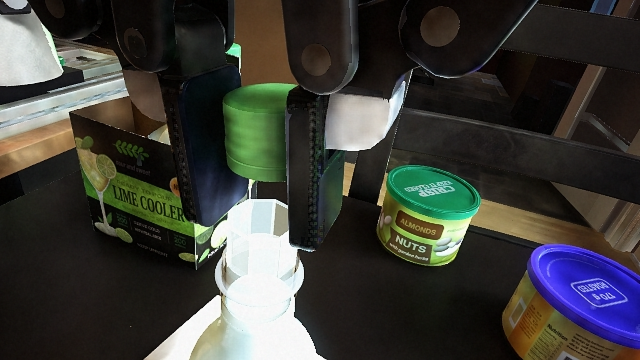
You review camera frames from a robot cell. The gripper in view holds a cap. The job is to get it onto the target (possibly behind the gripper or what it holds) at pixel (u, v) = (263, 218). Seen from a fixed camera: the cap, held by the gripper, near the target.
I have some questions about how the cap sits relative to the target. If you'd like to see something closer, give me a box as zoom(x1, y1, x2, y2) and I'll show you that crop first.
zoom(140, 40, 400, 300)
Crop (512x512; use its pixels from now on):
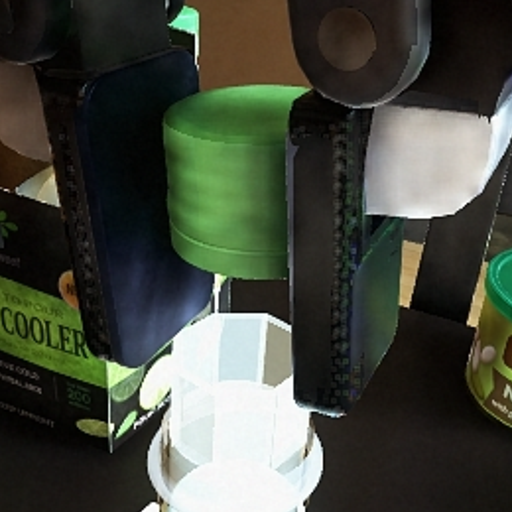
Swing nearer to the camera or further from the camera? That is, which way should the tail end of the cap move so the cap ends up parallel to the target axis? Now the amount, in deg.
Nearer, 1 degree
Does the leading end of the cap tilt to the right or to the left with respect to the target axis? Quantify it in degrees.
Right, 6 degrees
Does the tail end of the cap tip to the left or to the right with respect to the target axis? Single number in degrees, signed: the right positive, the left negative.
-6
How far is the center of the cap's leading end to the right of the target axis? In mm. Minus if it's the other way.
+2
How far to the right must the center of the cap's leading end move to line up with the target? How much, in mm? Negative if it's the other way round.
-2
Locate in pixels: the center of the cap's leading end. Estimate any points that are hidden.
x=269, y=234
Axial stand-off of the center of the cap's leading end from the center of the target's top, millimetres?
16 mm
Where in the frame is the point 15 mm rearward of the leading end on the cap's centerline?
x=266, y=125
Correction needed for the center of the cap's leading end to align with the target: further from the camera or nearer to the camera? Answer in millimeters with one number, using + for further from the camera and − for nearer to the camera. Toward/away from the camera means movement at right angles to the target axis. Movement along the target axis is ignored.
-5
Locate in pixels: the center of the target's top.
x=243, y=351
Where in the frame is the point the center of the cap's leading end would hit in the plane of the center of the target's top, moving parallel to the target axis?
x=262, y=331
